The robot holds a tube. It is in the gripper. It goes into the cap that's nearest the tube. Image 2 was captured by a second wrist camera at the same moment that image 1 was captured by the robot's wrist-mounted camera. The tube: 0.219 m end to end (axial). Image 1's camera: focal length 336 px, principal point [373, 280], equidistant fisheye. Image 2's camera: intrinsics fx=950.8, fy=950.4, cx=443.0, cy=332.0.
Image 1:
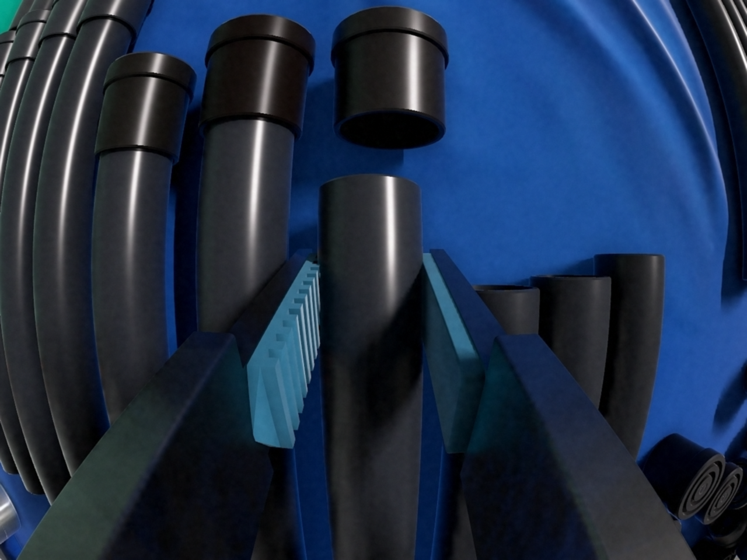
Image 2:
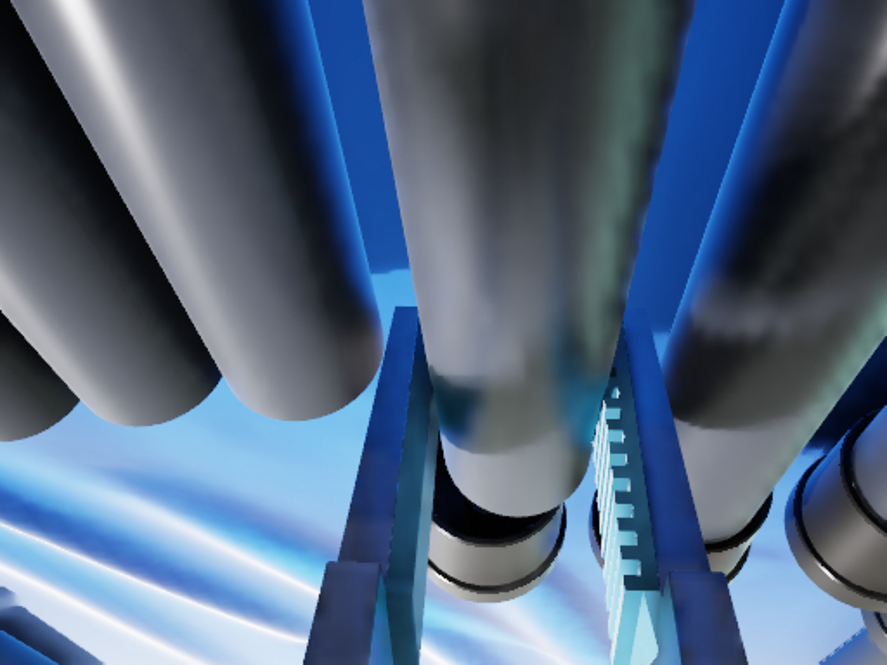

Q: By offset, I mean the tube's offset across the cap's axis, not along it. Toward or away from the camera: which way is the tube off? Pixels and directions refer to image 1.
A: Toward the camera
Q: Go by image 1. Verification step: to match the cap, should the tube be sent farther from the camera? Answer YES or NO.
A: YES
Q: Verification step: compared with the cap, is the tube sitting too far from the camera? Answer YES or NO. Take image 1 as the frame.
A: NO
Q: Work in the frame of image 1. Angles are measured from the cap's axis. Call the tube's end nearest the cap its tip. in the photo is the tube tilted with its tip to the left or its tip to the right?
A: left
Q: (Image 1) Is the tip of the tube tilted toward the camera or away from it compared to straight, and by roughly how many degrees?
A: Away from the camera, 4°
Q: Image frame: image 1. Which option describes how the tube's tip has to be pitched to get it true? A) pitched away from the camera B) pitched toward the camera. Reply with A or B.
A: B
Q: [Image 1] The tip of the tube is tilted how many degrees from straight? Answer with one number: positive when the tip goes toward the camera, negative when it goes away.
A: -4°
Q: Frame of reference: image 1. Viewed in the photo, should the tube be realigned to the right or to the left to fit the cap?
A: Right
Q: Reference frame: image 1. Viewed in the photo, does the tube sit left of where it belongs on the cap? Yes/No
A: Yes
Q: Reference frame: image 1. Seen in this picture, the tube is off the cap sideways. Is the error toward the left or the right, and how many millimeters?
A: Toward the left, 4.7 mm
